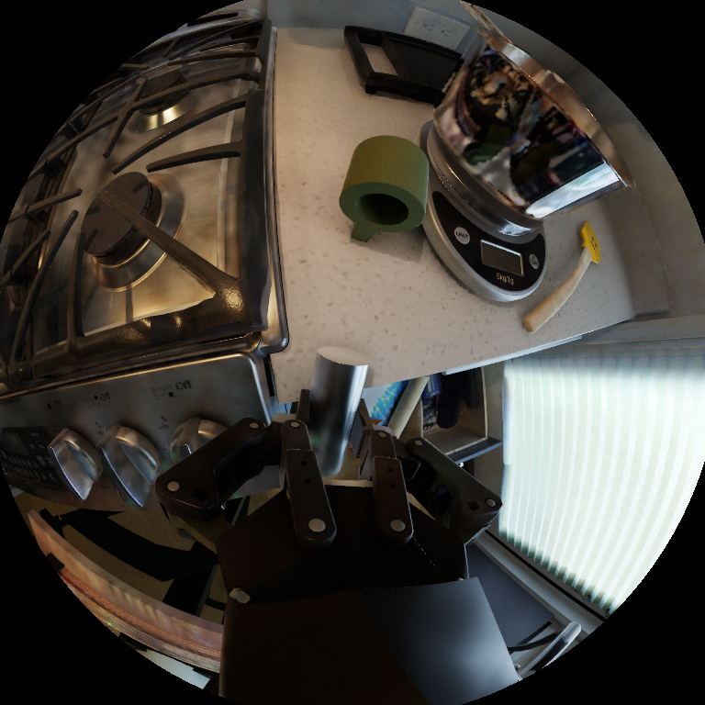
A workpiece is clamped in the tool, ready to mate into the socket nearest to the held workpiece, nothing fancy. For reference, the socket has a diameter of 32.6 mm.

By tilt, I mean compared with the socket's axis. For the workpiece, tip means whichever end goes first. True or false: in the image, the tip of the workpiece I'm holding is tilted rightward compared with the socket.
True
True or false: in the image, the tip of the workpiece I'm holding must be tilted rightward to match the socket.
False
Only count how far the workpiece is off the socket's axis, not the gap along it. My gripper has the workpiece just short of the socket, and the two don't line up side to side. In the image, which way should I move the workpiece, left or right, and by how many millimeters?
Right, 5 mm
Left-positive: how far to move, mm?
-5 mm
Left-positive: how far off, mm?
5 mm
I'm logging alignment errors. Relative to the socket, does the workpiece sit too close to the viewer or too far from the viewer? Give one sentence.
It sits too far from the viewer.
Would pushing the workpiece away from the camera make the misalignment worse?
Yes
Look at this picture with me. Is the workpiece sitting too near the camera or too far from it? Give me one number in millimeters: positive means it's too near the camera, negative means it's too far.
-15 mm
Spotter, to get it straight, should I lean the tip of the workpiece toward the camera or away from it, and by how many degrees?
Away from the camera, 19°
